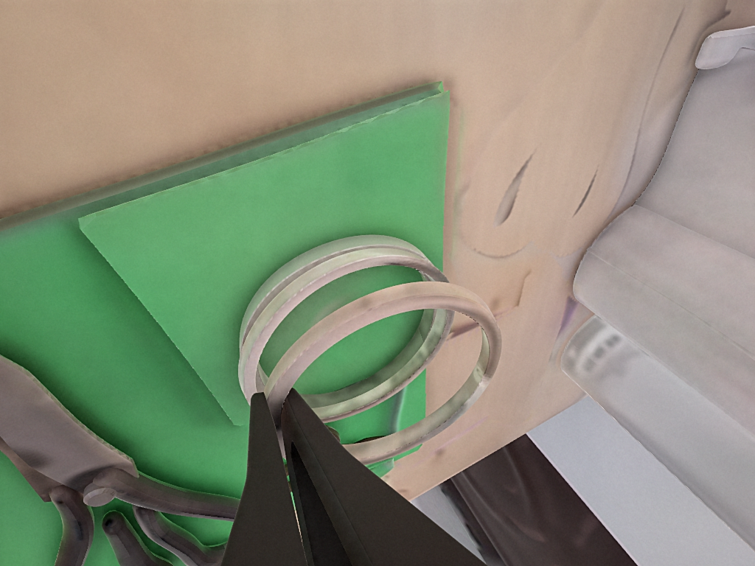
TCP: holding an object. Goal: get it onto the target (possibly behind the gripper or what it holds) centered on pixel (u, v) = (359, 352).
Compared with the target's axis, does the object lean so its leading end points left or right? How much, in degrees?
right, 5°
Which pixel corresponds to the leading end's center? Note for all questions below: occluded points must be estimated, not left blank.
x=388, y=380
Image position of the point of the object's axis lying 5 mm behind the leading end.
x=394, y=391
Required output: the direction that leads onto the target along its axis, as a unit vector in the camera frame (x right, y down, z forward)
[-0.44, -0.56, 0.70]
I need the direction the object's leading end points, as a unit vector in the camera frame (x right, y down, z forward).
[-0.37, -0.60, 0.70]
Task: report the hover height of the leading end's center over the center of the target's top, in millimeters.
17 mm
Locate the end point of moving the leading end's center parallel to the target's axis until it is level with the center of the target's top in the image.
x=367, y=347
